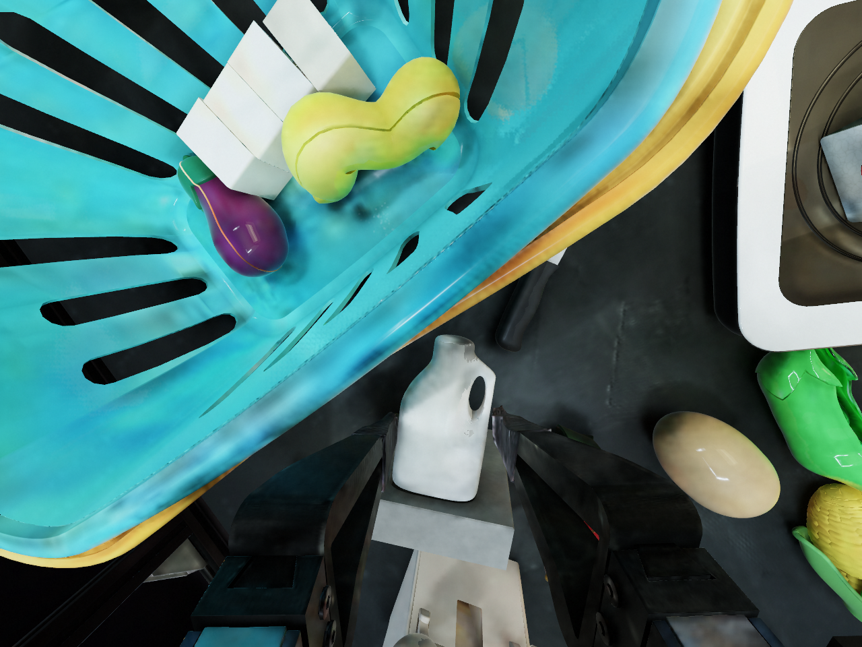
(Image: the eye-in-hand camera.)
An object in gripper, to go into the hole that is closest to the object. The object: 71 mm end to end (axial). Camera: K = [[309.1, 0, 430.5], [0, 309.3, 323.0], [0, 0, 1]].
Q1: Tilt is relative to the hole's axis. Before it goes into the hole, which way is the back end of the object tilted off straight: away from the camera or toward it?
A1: The back end is tilted 3° away from the camera.

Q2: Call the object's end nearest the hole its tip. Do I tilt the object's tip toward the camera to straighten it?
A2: No.

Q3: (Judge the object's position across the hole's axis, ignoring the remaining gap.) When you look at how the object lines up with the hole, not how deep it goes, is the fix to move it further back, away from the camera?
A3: Yes

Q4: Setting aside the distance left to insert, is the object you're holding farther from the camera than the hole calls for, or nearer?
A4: Nearer

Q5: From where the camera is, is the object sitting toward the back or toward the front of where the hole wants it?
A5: front
